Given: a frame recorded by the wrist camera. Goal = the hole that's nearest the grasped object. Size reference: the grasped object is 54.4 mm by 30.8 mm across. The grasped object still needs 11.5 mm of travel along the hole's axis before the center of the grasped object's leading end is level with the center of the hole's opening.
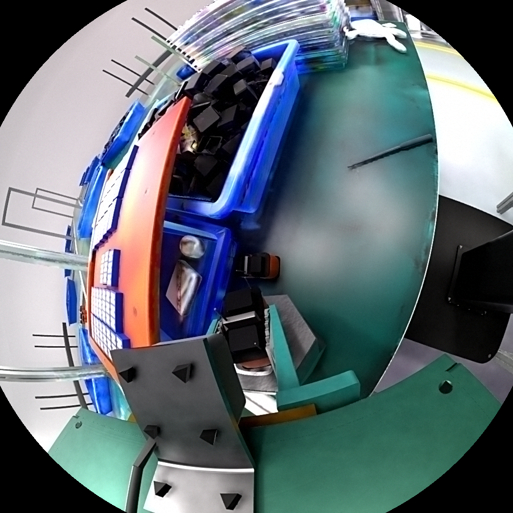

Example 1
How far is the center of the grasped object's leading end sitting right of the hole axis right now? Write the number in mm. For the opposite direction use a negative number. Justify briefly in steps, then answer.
Leading end at x=256, y=335, hole at x=256, y=339
Gap along the axis ≈ 11.5 mm
Pushed straight in, it lands at x=260, y=340
Its miss has a component of 4.6 px right
Scale that way ≈ 1.15 px/mm
Offset = 4.6 / 1.15 = 4.0 mm
Answer: 4.0
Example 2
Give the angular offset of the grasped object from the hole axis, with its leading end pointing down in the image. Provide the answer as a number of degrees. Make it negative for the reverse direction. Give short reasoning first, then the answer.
Leading end at x=256, y=335
50 mm back along its center line: x=233, y=309
If it were straight, that would be at x=229, y=306
The difference has a component of 4.1 px down in the image
At about 1.5 px/mm, that's 4.1 / 1.5 = 2.7 mm
Its back end leans asin(2.7 / 50) = 3° that way, so its leading end points up in the image
Answer: -3
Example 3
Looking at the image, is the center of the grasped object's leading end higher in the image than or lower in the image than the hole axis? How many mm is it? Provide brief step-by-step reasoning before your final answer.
Leading end at x=256, y=335, hole at x=256, y=339
Gap along the axis ≈ 11.5 mm
Pushed straight in, it lands at x=260, y=340
Its miss has a component of 0.7 px down in the image
Scale that way ≈ 1.09 px/mm
Offset = 0.7 / 1.09 = 0.6 mm
Answer: 0.6 mm lower
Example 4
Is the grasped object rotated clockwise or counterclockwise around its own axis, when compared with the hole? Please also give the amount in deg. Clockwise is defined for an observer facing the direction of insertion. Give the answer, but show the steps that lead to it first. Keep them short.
Across its leading end, its midline runs from x=238, y=339 to x=274, y=331
Matched to the hole, that would run from x=238, y=334 to x=274, y=335
So it's rolled about 15° counterclockwise
Answer: 15° counterclockwise
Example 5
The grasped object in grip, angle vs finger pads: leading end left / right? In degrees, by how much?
1° right
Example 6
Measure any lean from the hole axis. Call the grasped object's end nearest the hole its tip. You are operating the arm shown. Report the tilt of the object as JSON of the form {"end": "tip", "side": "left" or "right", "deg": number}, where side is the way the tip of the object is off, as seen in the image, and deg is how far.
{"end": "tip", "side": "left", "deg": 3}
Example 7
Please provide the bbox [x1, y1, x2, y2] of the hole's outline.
[235, 310, 275, 372]
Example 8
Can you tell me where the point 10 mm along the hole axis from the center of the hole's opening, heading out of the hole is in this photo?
x=252, y=335
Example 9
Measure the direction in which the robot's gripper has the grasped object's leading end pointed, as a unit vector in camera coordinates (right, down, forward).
[0.26, 0.63, 0.73]
